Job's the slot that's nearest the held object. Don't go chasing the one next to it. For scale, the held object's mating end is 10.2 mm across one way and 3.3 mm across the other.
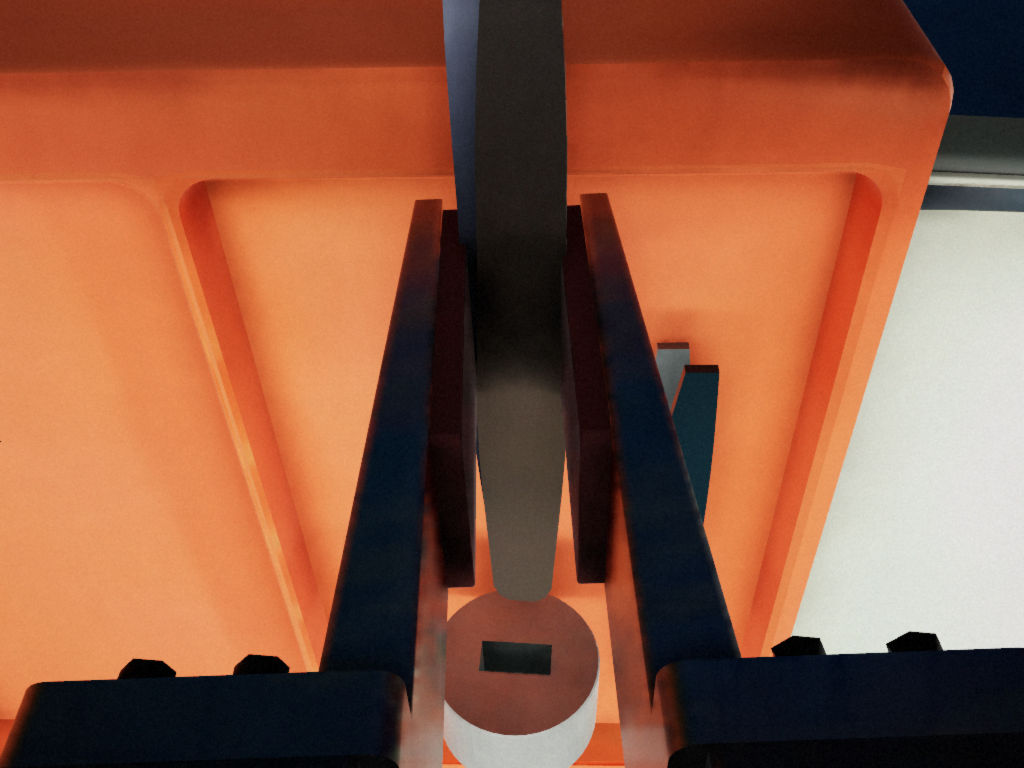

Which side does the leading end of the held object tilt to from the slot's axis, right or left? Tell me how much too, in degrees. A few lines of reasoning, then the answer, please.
Leading end at (523,592)
50 mm back along its center line: (516,386)
If it were straight, that would be at (518,378)
The difference has a component of 2.6 px left
At about 7.39 px/mm, that's 2.6 / 7.39 = 0.4 mm
Its rear end leans asin(0.4 / 50) = 0° that way
=> 0°

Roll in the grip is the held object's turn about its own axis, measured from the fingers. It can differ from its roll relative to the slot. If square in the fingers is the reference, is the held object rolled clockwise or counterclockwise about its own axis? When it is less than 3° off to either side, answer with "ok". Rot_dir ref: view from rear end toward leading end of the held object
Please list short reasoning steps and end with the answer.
Across its leading end, its midline runs from (501,591) to (545,593)
Square in the fingers, that would run from (500,593) to (545,591)
So it's rolled about 6° clockwise
=> clockwise

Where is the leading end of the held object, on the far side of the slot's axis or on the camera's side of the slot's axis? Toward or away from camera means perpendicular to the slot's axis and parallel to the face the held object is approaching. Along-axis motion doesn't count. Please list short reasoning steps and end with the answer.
Leading end at (523,592), slot at (515,657)
Gap along the axis ≈ 23.1 mm
Pushed straight in, it lands at (525,664)
Its miss has a component of 7.2 px towards the camera
Scale that way ≈ 4.76 px/mm
Offset = 7.2 / 4.76 = 1.5 mm
=> camera's side

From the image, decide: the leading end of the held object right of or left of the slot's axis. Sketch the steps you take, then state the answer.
Leading end at (523,592), slot at (515,657)
Gap along the axis ≈ 23.1 mm
Pushed straight in, it lands at (525,664)
Its miss has a component of 9.0 px right
Scale that way ≈ 5.34 px/mm
Offset = 9.0 / 5.34 = 1.7 mm
=> right

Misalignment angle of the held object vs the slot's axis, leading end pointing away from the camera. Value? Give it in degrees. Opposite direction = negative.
2

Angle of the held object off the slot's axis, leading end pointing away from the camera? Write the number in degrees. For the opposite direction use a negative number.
2
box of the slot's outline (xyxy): [478, 640, 552, 675]
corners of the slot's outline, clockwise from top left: (482,640), (552,644), (550,675), (478,670)
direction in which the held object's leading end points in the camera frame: [0.03, 0.71, 0.71]
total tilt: 2°
